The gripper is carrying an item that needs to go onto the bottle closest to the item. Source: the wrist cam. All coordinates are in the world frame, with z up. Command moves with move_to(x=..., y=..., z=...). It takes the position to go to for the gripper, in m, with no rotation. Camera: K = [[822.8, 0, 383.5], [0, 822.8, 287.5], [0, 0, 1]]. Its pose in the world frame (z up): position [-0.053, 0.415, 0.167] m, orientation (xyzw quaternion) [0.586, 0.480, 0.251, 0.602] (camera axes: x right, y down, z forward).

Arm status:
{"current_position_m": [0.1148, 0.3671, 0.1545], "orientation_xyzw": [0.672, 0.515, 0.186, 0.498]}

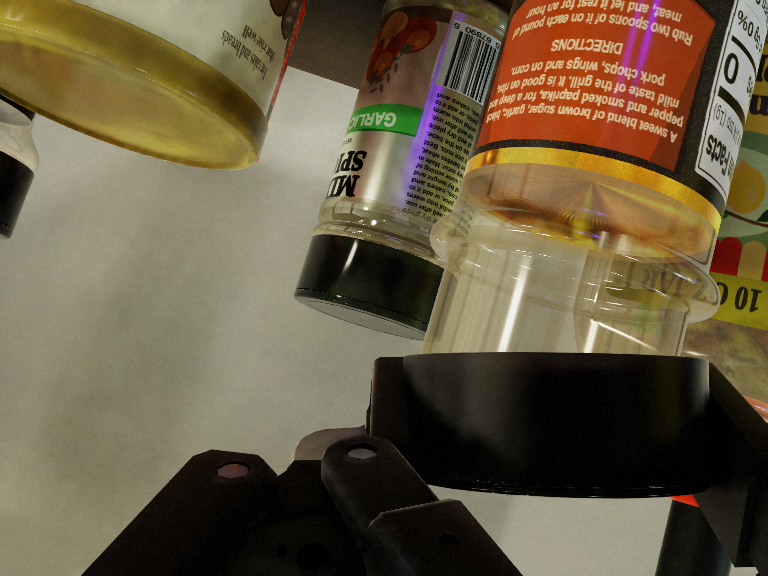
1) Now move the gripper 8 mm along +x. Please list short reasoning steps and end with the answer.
Now at [0.1148, 0.3671, 0.1545]
Move by [0.0080, 0.0000, 0.0000]
x: 0.1148 + 0.0080 = 0.1228
y: 0.3671 + 0.0000 = 0.3671
z: 0.1545 + 0.0000 = 0.1545
=> move_to(x=0.1228, y=0.3671, z=0.1545)
